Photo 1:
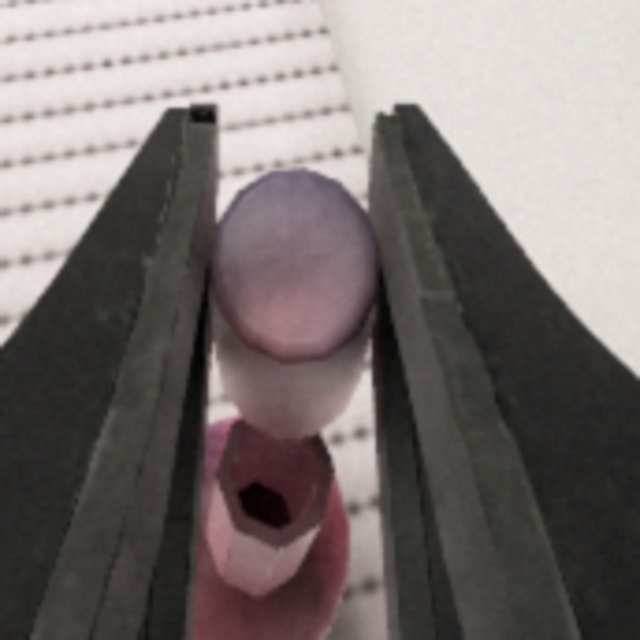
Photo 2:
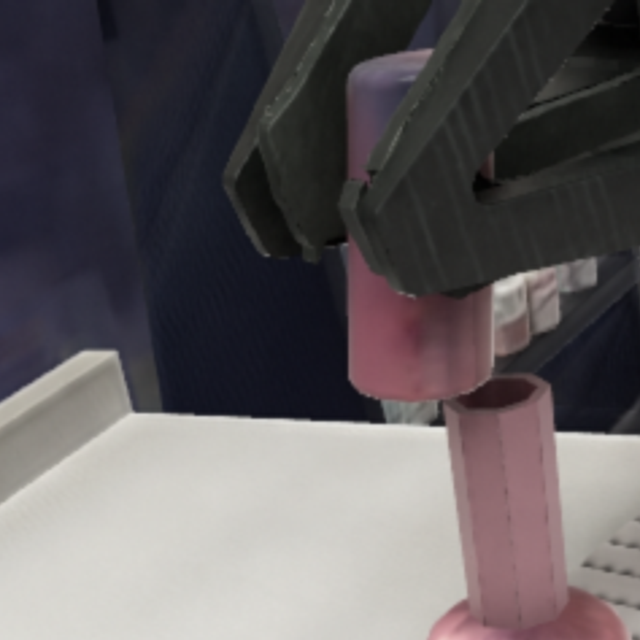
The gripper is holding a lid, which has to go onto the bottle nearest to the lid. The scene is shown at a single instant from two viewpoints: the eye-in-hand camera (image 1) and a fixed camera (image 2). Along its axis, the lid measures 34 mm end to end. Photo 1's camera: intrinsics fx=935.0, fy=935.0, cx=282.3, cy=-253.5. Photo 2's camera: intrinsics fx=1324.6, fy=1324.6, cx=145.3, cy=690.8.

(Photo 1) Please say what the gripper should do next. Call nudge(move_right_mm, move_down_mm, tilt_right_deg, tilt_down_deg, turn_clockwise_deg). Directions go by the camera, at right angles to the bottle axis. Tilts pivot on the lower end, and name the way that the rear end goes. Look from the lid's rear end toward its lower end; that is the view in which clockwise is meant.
nudge(-1.0, 9.8, 4, -6, 0)
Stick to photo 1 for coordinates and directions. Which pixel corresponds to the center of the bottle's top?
[275, 471]
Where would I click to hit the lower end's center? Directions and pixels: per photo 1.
[289, 346]
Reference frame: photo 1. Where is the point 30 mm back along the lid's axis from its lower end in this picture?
[295, 268]
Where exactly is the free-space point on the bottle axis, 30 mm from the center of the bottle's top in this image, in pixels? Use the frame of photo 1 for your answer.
[305, 382]
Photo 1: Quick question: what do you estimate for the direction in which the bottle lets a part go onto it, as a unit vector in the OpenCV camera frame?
[-0.09, 0.75, 0.65]
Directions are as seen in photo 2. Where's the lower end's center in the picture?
[420, 378]
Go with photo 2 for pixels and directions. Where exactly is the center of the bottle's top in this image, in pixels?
[496, 393]
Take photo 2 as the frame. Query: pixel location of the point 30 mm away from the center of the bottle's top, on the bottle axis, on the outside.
[468, 130]
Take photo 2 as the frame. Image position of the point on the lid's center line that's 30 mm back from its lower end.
[420, 98]
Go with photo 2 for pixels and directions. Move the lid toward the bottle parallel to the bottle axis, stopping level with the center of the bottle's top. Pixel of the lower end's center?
[426, 423]
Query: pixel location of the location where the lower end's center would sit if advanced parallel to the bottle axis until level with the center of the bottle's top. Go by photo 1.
[285, 362]
